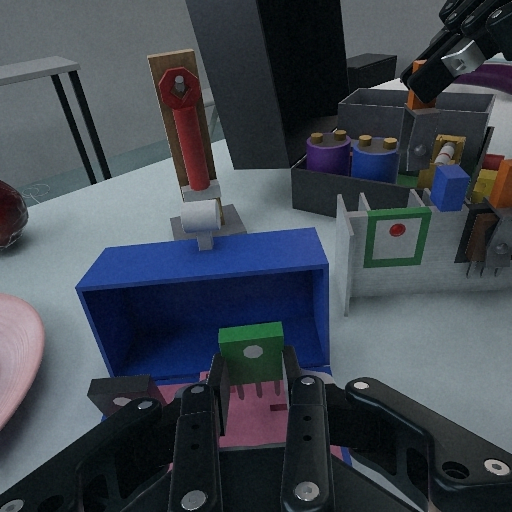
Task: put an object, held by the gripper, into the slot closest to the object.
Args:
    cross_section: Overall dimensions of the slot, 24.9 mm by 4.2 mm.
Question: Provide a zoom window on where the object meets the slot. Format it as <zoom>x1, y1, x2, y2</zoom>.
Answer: <zoom>160, 240, 350, 430</zoom>
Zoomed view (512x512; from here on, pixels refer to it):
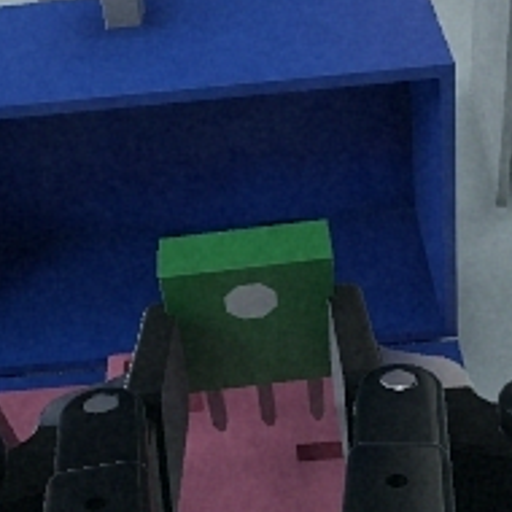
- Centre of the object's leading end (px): (270, 424)
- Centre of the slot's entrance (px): (355, 448)
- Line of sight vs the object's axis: 32°
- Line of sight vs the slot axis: 30°
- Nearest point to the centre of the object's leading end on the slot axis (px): (354, 427)
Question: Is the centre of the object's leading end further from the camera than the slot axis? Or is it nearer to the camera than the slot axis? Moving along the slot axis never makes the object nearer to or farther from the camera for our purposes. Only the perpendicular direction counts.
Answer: Further
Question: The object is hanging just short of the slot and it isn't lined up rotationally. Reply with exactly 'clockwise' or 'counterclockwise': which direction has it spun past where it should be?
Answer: counterclockwise
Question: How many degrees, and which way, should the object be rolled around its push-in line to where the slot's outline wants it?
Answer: 3° clockwise.
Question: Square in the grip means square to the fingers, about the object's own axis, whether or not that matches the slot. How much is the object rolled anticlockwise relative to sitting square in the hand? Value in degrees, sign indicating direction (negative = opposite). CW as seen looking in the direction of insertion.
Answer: 2
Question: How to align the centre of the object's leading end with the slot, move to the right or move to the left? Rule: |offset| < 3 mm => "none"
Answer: Right
